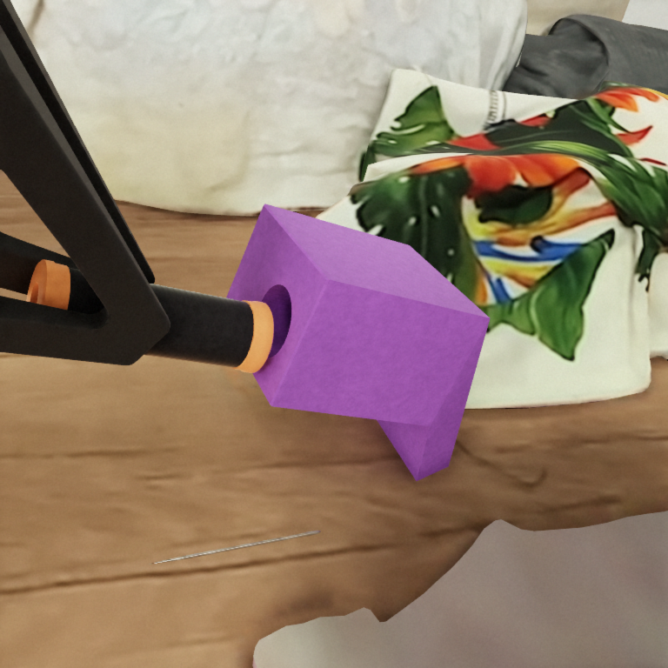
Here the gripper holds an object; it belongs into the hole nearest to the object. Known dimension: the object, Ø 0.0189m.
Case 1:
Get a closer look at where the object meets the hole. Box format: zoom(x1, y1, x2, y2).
zoom(10, 170, 370, 530)
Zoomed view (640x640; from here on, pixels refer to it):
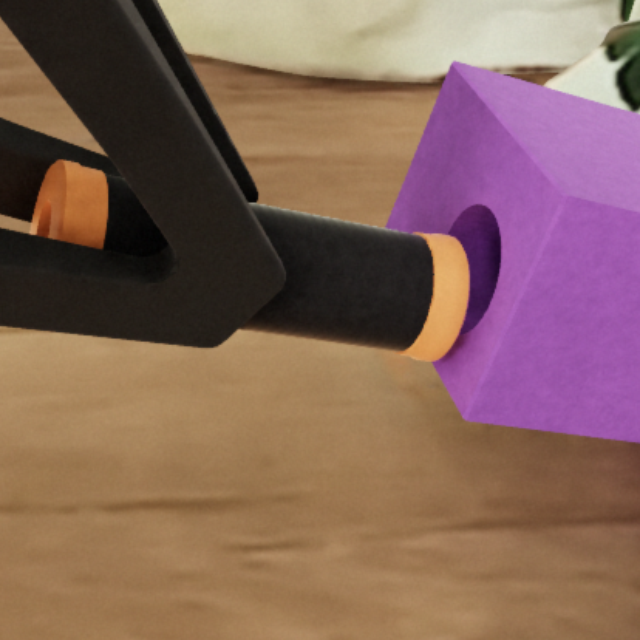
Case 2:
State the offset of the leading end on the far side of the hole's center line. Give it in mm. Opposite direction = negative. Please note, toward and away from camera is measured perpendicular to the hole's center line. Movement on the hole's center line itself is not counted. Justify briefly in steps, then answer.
Leading end at [441, 298], hole at [467, 269]
Gap along the axis ≈ 1.8 mm
Pushed straight in, it lands at [451, 300]
Its miss has a component of 9.7 px away from the camera
Scale that way ≈ 3.09 px/mm
Offset = 9.7 / 3.09 = 3.1 mm
Answer: 3.1
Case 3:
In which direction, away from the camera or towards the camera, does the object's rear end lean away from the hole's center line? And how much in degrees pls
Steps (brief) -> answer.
If it were straight, the object would be seen about 63° from end-on
It's seen about 64° from end-on
Its rear end leans 64 - 63 = 1° away from the camera, so its leading end points towards the camera
Answer: Away, 1 deg
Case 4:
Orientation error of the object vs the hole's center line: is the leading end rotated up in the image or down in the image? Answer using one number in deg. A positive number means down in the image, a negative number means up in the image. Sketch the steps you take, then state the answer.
Leading end at [441, 298]
50 mm back along its center line: [99, 241]
If it were straight, that would be at [100, 237]
The difference has a component of 4.4 px down in the image
At about 7.71 px/mm, that's 4.4 / 7.71 = 0.6 mm
Its rear end leans asin(0.6 / 50) = 1° that way, so its leading end points up in the image
Answer: -1
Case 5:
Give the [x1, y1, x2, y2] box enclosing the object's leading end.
[412, 236, 471, 361]
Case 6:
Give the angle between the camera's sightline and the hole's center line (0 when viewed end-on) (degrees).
62 deg
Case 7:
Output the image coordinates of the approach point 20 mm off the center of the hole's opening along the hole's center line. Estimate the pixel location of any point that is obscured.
[342, 244]
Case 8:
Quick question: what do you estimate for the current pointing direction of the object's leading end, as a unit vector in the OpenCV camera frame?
[0.84, 0.15, 0.53]
